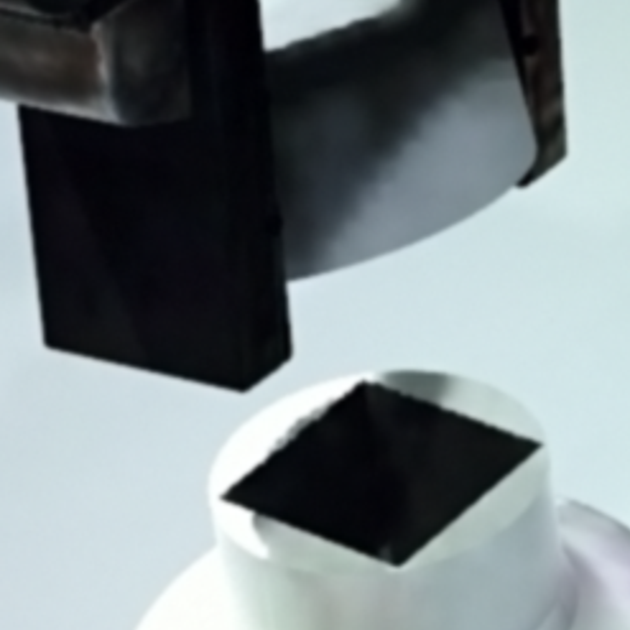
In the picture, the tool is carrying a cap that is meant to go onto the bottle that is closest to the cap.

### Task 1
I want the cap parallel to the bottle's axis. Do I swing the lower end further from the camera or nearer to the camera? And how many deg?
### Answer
Further, 15 degrees
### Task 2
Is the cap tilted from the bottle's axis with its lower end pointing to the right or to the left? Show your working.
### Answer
Lower end at [318, 202]
10 mm back along its center line: [287, 94]
If it were straight, that would be at [302, 104]
The difference has a component of 13.7 px to the left
At about 11.67 px/mm, that's 13.7 / 11.67 = 1.2 mm
Its back end leans asin(1.2 / 10) = 7° that way, so its lower end points to the right
Answer: Right
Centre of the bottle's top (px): [378, 470]
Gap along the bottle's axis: 29.0 mm
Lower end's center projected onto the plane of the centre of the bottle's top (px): [359, 472]
